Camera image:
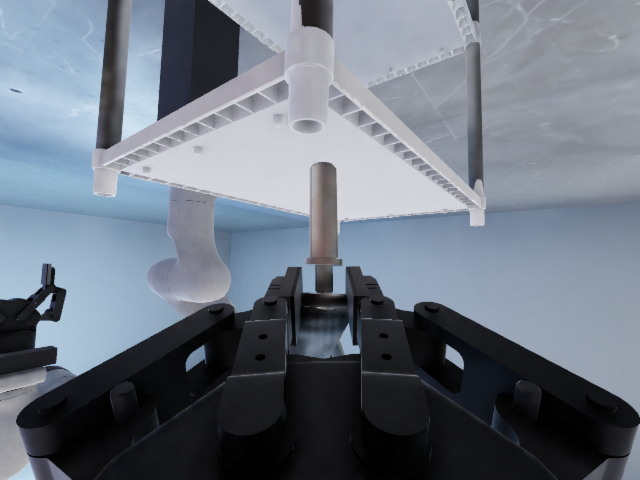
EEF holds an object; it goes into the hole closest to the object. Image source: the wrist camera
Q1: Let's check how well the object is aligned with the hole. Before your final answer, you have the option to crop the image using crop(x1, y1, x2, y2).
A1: crop(220, 90, 390, 260)
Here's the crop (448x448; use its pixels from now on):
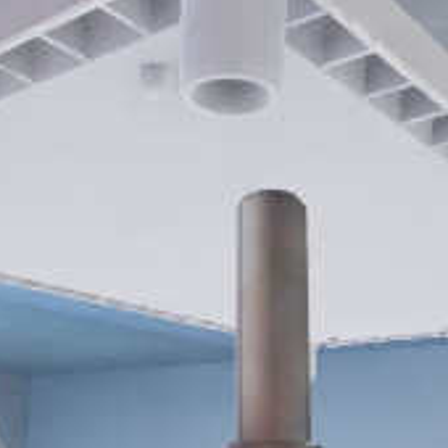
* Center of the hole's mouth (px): [231, 97]
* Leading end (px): [271, 196]
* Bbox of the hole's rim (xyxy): [193, 79, 270, 114]
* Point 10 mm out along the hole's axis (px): [230, 147]
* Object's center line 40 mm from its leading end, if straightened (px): [267, 402]
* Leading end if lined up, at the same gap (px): [229, 195]
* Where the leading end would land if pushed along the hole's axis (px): [273, 99]

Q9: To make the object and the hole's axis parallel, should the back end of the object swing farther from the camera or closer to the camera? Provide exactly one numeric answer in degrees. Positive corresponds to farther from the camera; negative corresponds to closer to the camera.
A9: -2

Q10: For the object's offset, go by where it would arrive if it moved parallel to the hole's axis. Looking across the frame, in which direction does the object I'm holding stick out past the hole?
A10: To the right.

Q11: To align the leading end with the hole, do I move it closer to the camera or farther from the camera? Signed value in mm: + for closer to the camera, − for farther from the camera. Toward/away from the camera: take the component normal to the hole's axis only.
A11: 0.1

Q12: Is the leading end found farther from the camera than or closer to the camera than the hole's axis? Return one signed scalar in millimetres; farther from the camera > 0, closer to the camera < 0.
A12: 0.1
